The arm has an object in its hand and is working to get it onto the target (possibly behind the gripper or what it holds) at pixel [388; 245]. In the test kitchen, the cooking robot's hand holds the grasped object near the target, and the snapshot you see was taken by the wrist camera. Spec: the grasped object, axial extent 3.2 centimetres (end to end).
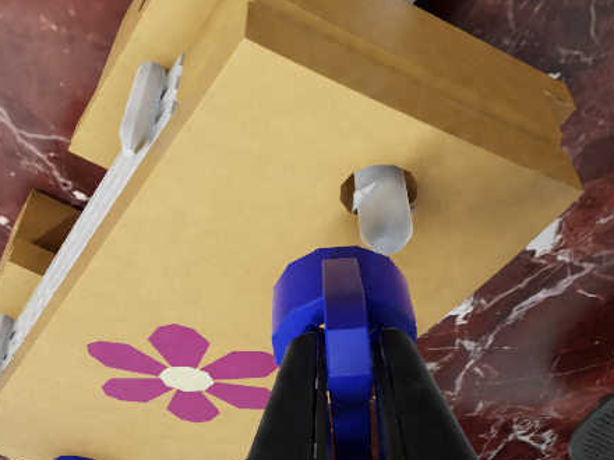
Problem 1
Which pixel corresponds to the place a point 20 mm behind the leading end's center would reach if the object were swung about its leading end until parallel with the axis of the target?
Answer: (347, 401)
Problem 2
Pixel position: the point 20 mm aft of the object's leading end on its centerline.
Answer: (348, 384)
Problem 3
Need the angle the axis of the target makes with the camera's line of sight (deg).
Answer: 50.6
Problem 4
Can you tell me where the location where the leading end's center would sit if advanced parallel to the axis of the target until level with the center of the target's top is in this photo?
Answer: (337, 248)
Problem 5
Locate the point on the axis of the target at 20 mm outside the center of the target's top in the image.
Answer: (401, 341)
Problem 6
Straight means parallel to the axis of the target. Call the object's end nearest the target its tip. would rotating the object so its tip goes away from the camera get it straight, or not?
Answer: no
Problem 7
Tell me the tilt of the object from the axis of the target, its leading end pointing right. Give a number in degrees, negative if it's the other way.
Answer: -1.2
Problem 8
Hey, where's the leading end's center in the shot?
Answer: (340, 294)
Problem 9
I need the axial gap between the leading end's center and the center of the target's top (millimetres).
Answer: 10
